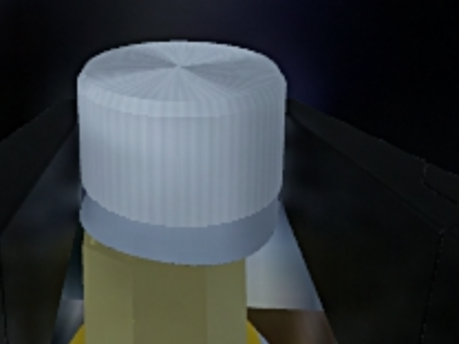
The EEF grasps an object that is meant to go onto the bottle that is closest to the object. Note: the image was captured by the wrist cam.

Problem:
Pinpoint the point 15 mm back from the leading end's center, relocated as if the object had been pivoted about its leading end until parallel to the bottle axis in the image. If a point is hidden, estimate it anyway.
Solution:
(178, 121)
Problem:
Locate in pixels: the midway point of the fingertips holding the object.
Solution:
(168, 124)
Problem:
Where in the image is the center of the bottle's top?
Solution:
(162, 227)
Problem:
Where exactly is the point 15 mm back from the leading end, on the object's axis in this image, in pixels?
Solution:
(180, 126)
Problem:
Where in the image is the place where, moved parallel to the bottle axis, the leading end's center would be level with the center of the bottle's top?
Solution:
(180, 228)
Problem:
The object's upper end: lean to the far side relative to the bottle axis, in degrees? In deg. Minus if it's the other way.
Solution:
-10
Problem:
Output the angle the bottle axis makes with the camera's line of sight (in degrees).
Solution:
66
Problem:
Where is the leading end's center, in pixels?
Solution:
(180, 200)
